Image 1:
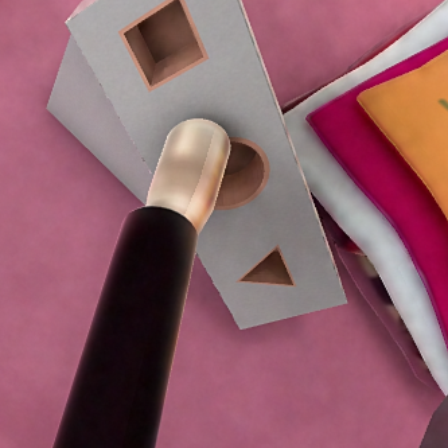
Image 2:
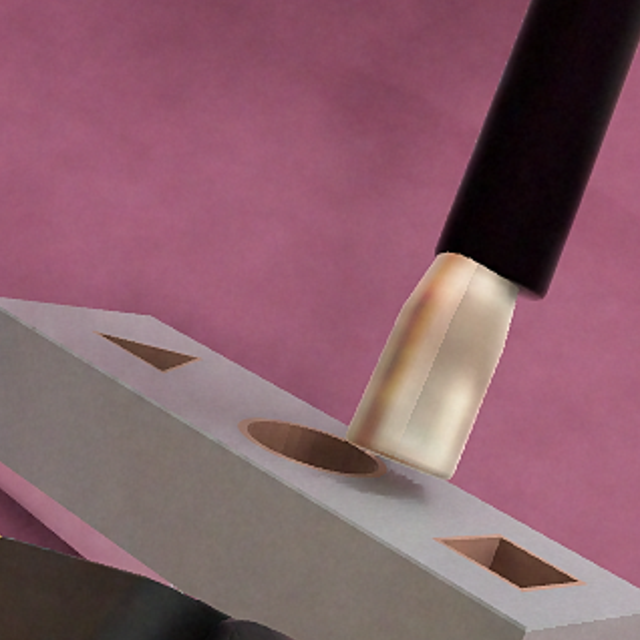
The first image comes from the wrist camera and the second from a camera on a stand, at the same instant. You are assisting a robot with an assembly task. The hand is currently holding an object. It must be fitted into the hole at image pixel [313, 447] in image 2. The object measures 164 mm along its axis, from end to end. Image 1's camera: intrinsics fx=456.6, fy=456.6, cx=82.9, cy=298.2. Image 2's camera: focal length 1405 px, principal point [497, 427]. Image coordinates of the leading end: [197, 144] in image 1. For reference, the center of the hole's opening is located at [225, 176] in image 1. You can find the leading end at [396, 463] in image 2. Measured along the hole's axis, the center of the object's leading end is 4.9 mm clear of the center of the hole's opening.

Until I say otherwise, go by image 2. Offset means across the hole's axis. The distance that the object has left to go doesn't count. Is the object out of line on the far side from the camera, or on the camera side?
On the camera side, 9.7 mm.
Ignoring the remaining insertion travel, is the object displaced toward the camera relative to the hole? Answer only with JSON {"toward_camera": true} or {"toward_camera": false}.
{"toward_camera": true}
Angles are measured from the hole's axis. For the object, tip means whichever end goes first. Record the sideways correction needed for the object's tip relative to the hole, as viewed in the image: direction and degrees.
Right, 2°
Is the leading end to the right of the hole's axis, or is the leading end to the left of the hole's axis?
right
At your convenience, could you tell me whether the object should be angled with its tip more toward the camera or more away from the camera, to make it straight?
Away
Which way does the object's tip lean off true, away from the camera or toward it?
Toward
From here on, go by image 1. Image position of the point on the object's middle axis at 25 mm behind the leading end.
[186, 191]
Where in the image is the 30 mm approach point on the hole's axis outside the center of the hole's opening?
[227, 219]
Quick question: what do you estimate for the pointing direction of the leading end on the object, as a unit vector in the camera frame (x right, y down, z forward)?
[0.29, -0.81, 0.51]
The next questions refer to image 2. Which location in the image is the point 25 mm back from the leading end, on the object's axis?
[440, 348]
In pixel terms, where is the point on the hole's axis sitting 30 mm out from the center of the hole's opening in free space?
[359, 312]
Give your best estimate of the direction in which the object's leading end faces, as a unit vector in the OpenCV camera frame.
[-0.36, 0.93, -0.05]
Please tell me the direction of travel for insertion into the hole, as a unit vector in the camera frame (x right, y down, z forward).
[-0.33, 0.92, 0.20]
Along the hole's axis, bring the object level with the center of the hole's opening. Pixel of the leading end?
[388, 485]
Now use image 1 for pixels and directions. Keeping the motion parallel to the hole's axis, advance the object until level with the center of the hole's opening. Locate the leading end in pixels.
[197, 138]
